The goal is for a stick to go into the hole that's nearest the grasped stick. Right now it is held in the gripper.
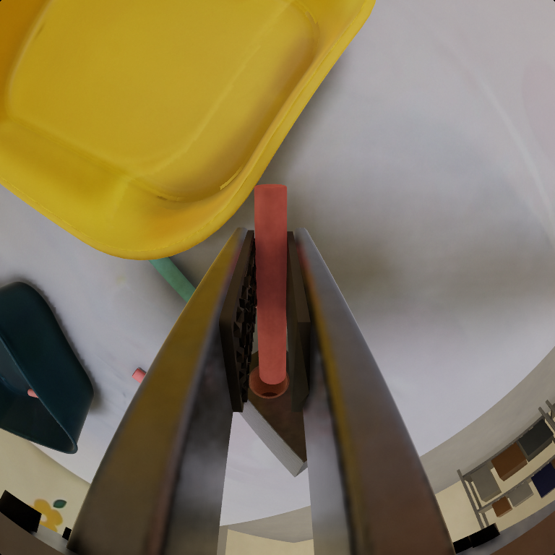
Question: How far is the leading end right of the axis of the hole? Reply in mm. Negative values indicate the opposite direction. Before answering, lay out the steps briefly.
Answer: Leading end at (272, 375), hole at (268, 380)
Gap along the axis ≈ 2.9 mm
Pushed straight in, it lands at (272, 378)
Its miss has a component of 3.7 px right
Scale that way ≈ 2.41 px/mm
Offset = 3.7 / 2.41 = 1.5 mm
Answer: +1.5
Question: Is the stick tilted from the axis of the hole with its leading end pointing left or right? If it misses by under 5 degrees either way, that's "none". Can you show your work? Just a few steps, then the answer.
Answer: Leading end at (272, 375)
50 mm back along its center line: (271, 260)
If it were straight, that would be at (272, 284)
The difference has a component of 1.2 px left
At about 3.48 px/mm, that's 1.2 / 3.48 = 0.3 mm
Its tail end leans asin(0.3 / 50) = 0° that way
Answer: none
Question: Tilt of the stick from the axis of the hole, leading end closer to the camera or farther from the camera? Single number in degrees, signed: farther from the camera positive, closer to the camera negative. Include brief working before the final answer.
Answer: If it were straight, the stick would be seen about 29° from end-on
It's seen about 43° from end-on
Its tail end leans 43 - 29 = 14° farther from the camera, so its leading end points closer to the camera
Answer: -14
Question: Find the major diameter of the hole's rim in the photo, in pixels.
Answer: 37
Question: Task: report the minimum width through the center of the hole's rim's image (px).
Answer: 32
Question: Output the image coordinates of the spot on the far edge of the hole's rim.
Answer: (268, 364)
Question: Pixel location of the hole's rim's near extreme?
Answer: (269, 396)
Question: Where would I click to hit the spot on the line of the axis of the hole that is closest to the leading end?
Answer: (268, 376)
